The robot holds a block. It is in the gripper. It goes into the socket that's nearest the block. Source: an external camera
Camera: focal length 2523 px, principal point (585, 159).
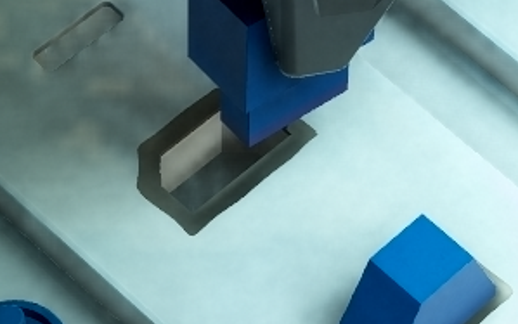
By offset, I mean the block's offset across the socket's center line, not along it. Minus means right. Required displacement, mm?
8.2 mm
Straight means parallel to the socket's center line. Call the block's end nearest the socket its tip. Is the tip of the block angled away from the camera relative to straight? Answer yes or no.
no
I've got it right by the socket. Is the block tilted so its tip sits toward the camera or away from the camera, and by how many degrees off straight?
Tip toward the camera, 6°
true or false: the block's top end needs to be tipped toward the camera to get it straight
true
